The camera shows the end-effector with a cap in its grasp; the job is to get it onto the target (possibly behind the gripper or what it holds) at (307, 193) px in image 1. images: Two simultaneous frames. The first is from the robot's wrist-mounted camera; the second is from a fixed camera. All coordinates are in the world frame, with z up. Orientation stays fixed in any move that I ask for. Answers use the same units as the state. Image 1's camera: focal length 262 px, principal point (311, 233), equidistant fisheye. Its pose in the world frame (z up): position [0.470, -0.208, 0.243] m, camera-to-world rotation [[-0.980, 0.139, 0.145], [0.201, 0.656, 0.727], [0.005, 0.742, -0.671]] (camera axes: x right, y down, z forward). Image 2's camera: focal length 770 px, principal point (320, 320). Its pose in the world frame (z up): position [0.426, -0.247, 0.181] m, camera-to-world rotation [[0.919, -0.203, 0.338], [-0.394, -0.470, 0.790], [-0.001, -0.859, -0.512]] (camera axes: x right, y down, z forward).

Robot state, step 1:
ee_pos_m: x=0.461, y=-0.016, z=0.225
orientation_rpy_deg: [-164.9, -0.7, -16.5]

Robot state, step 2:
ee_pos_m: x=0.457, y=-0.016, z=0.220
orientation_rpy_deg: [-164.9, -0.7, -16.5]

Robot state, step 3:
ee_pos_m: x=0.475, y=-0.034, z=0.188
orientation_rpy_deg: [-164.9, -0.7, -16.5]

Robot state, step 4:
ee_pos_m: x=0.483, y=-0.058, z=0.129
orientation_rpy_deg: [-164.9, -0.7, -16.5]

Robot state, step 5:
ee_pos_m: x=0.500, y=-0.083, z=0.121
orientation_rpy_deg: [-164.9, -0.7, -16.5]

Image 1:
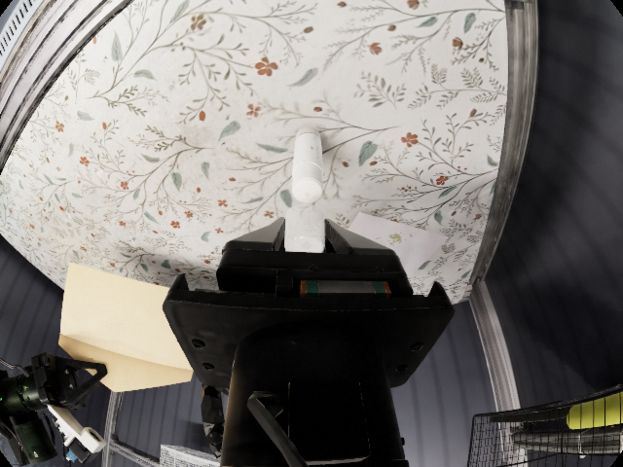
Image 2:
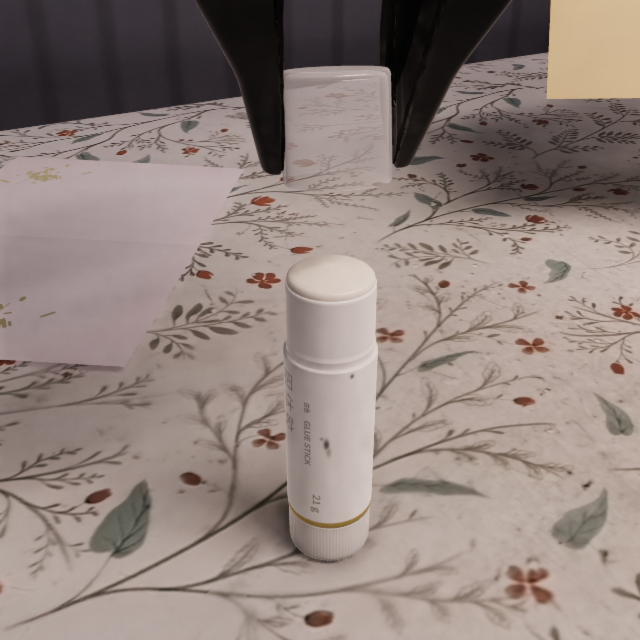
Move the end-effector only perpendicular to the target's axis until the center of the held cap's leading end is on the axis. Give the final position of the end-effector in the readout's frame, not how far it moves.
x=0.498, y=-0.083, z=0.121
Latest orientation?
[-164.9, -0.7, -16.5]
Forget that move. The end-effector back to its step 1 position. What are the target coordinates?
x=0.461, y=-0.016, z=0.225
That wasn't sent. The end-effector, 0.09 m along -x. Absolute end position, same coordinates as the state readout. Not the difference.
x=0.410, y=-0.083, z=0.121
